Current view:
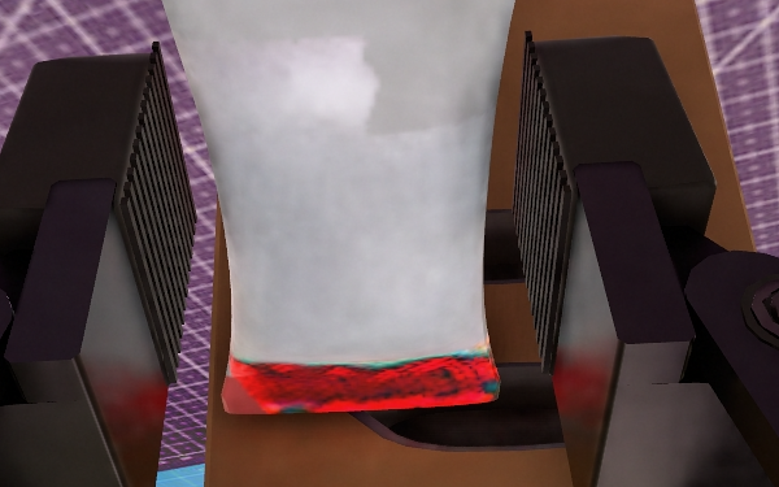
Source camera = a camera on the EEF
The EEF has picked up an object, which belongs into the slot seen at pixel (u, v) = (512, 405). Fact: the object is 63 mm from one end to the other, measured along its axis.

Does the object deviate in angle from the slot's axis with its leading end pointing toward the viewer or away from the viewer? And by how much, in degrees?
toward, 10°
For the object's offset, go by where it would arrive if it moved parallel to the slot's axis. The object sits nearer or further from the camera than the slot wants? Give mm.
Nearer, 3.2 mm.
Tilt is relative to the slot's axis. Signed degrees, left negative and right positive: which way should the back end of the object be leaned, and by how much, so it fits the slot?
+3°
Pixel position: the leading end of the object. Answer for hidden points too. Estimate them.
(361, 406)
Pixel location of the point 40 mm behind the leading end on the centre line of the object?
(342, 98)
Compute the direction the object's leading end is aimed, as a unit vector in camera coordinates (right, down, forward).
[0.04, 0.63, 0.77]
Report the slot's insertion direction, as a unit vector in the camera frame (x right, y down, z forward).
[0.03, 0.48, 0.87]
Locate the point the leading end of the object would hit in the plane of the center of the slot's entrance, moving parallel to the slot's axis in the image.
(361, 414)
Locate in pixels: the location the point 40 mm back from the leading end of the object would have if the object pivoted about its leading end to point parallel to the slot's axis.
(353, 175)
